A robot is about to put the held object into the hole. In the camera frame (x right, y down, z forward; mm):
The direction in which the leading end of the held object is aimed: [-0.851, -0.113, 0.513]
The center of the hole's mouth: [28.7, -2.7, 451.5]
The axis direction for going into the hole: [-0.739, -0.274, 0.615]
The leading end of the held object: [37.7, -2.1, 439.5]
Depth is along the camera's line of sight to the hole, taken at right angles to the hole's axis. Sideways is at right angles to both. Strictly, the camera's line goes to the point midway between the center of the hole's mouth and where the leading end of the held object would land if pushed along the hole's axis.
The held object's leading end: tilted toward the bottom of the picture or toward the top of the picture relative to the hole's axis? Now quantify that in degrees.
down, 11 deg
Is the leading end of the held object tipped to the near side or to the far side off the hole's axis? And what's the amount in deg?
near side, 7 deg
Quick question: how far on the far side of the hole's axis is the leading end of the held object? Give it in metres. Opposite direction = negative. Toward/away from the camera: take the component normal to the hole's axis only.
-0.0040
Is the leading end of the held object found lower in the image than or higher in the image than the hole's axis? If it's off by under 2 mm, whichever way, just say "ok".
higher
